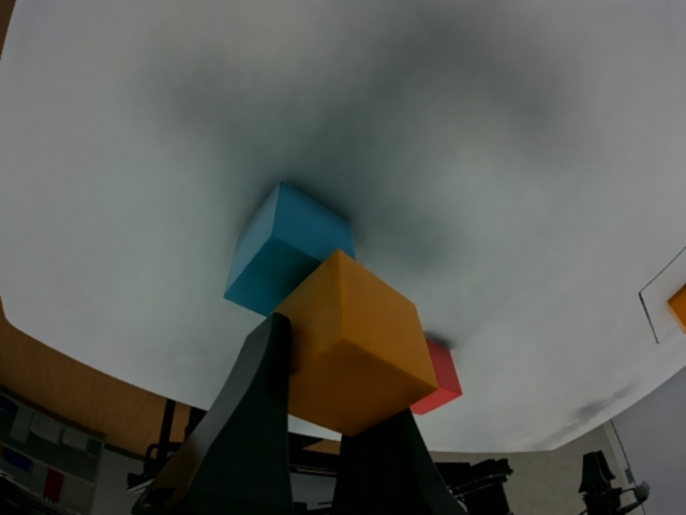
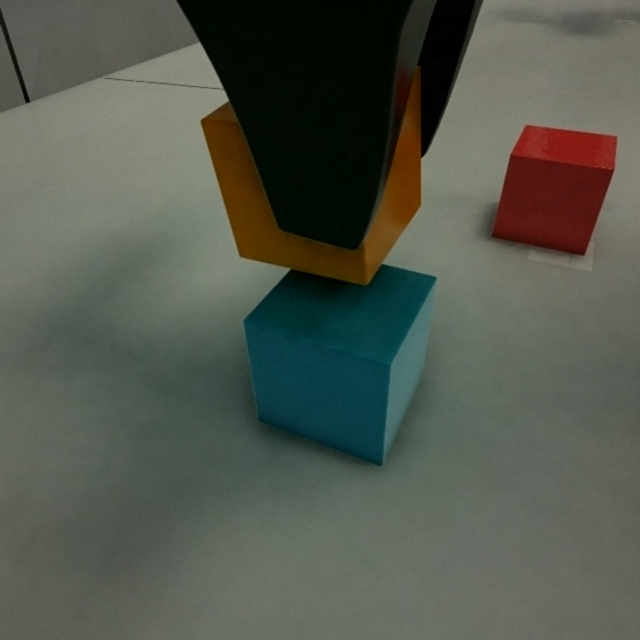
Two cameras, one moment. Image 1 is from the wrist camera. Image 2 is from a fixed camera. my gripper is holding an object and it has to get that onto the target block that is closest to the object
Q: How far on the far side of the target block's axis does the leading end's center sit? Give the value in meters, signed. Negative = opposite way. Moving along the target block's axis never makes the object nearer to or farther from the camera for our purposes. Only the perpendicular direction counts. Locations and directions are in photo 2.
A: 0.0204

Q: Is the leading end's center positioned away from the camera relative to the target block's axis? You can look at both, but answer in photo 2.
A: Yes

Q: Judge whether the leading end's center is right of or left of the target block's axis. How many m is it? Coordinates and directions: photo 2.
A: Left, 0.0036 m

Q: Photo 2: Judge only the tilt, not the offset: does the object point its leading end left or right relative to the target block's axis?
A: Right

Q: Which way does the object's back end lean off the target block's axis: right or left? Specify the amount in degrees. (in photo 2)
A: Left, 6°

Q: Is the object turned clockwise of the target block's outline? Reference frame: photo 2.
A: Yes.

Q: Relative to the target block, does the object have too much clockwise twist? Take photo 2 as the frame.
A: Yes.

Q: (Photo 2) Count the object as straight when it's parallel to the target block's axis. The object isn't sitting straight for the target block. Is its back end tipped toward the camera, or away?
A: Toward

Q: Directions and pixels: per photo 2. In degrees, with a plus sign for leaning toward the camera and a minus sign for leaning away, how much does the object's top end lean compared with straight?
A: +4°
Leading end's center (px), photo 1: [342, 309]
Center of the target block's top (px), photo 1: [288, 291]
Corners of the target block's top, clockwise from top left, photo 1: [271, 234], [361, 283], [302, 333], [221, 298]
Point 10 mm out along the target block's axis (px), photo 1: [287, 311]
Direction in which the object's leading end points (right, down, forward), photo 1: [-0.04, -0.56, 0.83]
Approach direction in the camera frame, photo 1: [-0.08, -0.66, 0.75]
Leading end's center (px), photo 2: [332, 231]
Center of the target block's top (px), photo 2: [344, 296]
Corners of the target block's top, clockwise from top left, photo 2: [310, 245], [438, 274], [391, 364], [240, 320]
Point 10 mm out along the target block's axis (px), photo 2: [345, 264]
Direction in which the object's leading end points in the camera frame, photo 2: [0.13, 0.73, 0.67]
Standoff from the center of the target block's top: 0.0084 m
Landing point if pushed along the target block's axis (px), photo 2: [332, 256]
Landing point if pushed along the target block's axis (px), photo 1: [340, 293]

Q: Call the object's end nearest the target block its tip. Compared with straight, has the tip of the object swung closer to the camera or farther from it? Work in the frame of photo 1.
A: farther

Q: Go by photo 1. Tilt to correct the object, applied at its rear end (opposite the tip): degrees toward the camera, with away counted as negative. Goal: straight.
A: -7°
